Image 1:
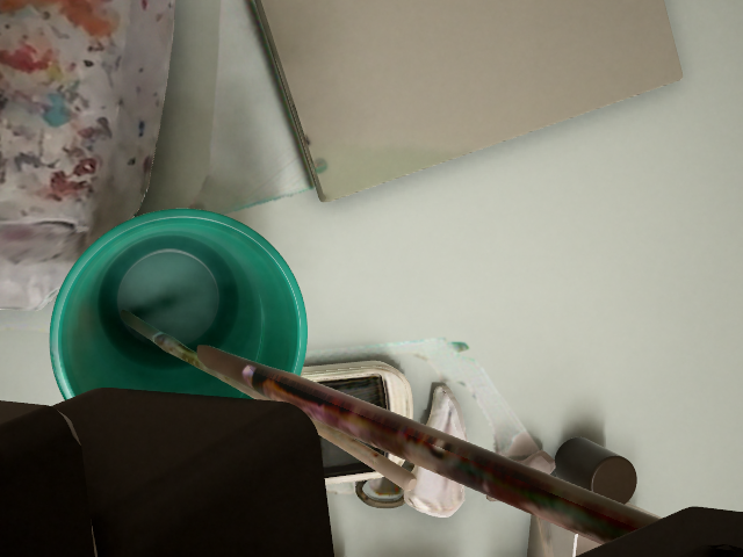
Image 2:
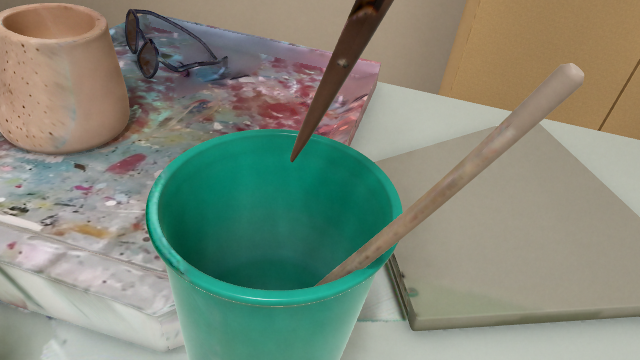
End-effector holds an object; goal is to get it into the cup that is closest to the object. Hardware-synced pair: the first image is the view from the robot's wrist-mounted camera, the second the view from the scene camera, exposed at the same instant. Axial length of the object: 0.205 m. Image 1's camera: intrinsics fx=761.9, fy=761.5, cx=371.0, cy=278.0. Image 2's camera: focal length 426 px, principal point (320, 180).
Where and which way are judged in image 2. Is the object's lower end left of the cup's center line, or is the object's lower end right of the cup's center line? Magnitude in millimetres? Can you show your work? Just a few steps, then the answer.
Leading end at (292, 157), cup at (279, 194)
Gap along the axis ≈ 17.8 mm
Pushed straight in, it lands at (288, 200)
Its miss has a component of 10.4 px right
Scale that way ≈ 2.94 px/mm
Offset = 10.4 / 2.94 = 3.5 mm
Answer: right, 3.5 mm

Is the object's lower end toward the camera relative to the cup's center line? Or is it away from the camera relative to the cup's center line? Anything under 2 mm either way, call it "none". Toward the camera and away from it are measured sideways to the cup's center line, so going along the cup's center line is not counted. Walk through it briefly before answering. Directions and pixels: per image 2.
Leading end at (292, 157), cup at (279, 194)
Gap along the axis ≈ 17.8 mm
Pushed straight in, it lands at (288, 200)
Its miss has a component of 5.9 px toward the camera
Scale that way ≈ 1.88 px/mm
Offset = 5.9 / 1.88 = 3.1 mm
Answer: toward

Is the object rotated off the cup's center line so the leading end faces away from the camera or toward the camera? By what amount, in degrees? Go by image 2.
away, 5°
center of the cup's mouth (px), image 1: (183, 338)
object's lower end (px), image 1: (199, 353)
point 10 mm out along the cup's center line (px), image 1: (184, 342)
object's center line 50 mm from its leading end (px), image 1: (270, 382)
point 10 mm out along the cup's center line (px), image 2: (280, 170)
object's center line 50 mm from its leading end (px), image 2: (369, 10)
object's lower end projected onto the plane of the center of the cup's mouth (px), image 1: (196, 344)

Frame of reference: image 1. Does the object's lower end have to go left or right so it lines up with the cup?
left

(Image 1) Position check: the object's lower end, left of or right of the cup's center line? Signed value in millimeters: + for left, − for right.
-4.1

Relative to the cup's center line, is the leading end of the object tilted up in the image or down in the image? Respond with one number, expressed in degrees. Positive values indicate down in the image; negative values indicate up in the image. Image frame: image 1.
-1

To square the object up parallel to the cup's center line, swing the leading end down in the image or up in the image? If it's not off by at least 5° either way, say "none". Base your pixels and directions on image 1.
none
